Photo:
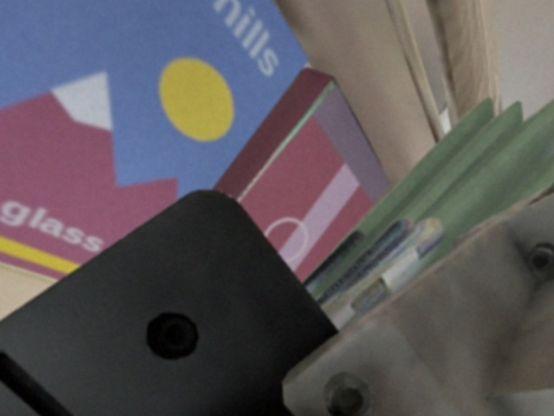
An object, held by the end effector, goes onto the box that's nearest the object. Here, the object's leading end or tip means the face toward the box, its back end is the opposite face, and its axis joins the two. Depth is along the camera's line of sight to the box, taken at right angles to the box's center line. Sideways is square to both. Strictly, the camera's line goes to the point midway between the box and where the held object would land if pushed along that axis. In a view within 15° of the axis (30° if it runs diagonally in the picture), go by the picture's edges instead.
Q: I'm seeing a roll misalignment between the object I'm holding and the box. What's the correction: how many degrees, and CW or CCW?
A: 6° CCW
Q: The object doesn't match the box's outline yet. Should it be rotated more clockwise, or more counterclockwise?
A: It should be rotated more counterclockwise.
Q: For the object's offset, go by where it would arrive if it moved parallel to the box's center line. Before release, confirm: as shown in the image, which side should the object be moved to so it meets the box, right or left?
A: Left
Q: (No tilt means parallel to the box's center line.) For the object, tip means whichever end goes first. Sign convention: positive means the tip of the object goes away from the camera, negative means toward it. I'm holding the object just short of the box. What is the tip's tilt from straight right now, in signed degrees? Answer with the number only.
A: -4
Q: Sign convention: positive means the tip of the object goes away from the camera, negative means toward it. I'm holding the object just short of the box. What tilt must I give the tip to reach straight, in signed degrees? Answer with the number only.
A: 4
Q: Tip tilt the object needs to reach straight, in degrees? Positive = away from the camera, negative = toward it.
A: +4°
